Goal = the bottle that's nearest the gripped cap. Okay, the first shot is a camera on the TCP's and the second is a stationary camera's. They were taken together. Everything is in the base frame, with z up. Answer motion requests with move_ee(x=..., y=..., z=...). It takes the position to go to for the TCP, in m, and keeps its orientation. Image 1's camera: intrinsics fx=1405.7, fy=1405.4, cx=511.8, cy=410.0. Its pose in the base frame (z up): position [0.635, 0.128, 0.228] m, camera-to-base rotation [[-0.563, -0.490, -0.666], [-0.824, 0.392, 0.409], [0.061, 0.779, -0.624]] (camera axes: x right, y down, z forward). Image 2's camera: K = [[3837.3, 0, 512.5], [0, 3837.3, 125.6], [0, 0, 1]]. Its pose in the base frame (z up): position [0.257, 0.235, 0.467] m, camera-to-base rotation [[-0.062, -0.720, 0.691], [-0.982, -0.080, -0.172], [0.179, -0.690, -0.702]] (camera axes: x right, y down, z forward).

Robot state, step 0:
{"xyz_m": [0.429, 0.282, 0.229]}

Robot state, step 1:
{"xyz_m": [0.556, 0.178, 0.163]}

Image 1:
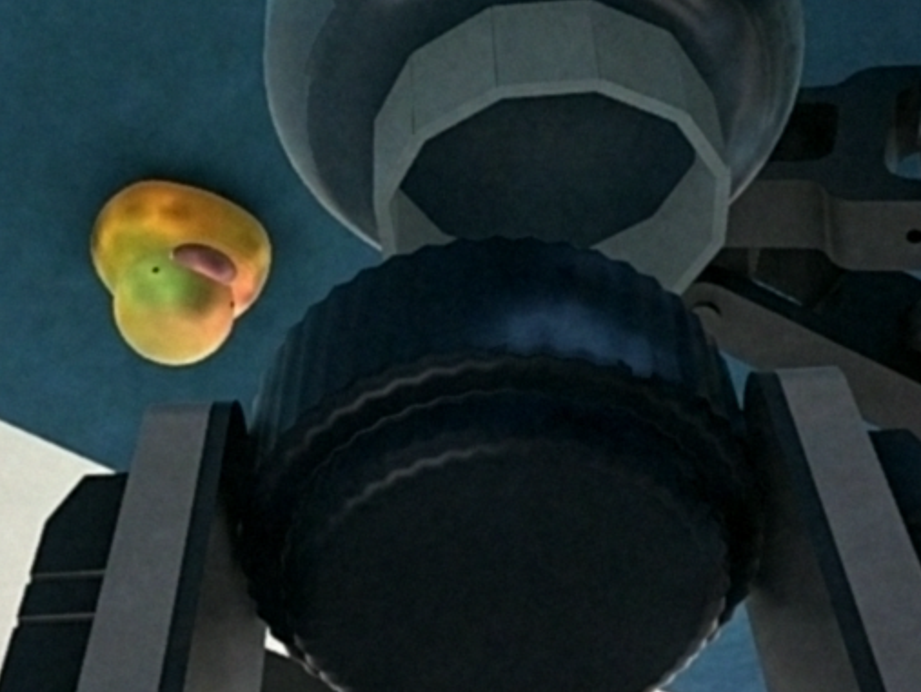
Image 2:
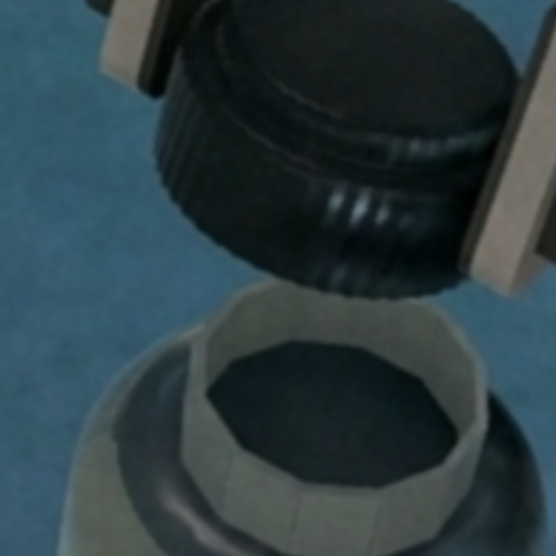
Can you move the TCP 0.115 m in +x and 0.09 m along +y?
move_ee(x=0.671, y=0.268, z=0.163)
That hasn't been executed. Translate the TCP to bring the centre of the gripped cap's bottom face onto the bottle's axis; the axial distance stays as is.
move_ee(x=0.551, y=0.173, z=0.163)
